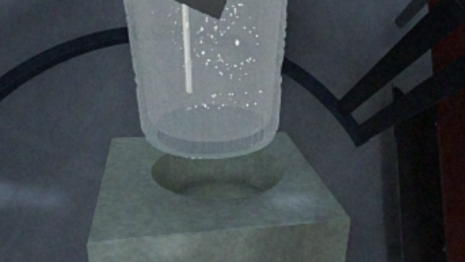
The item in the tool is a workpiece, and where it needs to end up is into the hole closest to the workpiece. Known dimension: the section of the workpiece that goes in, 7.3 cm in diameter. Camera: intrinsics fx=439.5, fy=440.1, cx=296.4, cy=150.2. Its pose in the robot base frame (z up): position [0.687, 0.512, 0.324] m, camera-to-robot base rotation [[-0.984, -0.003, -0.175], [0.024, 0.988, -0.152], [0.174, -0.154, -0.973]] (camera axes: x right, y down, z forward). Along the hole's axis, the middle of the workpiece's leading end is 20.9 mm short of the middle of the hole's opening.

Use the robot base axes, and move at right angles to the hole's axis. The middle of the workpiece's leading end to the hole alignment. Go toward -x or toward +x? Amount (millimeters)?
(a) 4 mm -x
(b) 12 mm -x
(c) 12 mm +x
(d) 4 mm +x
a
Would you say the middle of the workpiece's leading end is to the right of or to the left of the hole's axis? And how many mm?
left, 4 mm
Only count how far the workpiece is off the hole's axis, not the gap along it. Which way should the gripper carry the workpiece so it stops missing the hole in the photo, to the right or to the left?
It should carry it to the right.
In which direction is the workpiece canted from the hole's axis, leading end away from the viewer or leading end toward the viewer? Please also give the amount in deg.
away, 1 degree
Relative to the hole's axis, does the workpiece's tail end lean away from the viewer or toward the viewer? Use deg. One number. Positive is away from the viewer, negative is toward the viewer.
-1
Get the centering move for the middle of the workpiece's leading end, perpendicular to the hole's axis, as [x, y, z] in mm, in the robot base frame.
[-4.2, -1.1, -1.8]
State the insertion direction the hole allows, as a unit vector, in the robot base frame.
[0.00, 0.85, -0.52]
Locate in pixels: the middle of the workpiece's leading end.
(211, 134)
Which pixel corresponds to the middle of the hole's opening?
(219, 167)
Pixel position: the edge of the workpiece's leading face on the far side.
(212, 113)
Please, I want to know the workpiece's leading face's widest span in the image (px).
129 px
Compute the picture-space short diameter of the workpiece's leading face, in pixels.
47 px
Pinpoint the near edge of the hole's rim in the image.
(220, 199)
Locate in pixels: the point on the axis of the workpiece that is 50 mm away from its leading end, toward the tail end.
(209, 40)
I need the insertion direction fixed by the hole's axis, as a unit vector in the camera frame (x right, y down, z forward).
[-0.07, 0.92, 0.38]
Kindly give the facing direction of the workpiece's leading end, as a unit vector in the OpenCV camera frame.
[-0.06, 0.92, 0.39]
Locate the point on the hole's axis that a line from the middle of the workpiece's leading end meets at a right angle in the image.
(219, 132)
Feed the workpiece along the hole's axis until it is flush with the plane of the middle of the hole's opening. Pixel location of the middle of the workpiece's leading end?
(212, 169)
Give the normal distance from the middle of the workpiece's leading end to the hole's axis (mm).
5 mm
